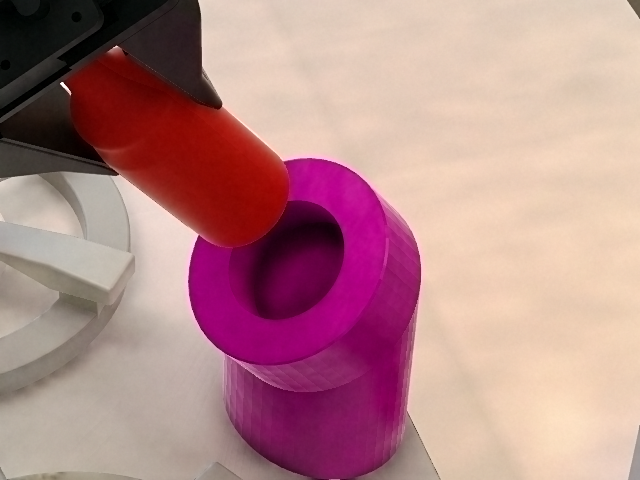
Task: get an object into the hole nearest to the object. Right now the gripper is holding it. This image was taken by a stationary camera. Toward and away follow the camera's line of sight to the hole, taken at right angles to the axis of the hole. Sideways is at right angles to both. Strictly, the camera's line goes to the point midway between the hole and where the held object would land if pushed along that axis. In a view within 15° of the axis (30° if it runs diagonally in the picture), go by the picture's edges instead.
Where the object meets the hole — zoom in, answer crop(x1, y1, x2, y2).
crop(0, 30, 390, 420)
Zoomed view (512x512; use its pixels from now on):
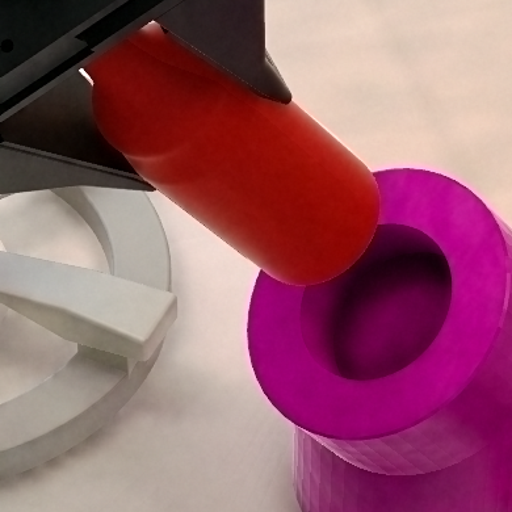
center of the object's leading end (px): (318, 220)
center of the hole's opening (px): (375, 301)
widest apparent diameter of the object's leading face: 145 px
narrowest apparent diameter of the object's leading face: 116 px
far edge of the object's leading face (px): (274, 183)
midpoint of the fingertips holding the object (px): (204, 123)
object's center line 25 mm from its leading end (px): (261, 174)
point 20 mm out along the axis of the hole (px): (333, 266)
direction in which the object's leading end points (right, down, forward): [0.44, 0.37, 0.82]
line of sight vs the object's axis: 37°
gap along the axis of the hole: 19.3 mm
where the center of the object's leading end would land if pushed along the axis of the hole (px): (358, 254)

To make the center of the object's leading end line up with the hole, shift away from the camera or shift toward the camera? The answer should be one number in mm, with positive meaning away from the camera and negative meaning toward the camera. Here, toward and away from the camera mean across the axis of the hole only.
-11.3

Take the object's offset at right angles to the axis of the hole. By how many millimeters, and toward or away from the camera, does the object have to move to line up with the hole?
11.3 mm toward the camera.

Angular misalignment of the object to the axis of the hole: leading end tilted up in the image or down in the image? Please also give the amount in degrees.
up, 1°

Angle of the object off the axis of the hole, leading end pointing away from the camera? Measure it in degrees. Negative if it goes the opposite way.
0

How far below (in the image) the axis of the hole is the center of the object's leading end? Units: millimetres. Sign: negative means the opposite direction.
-5.3

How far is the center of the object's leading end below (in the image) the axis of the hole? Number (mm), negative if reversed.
-5.3
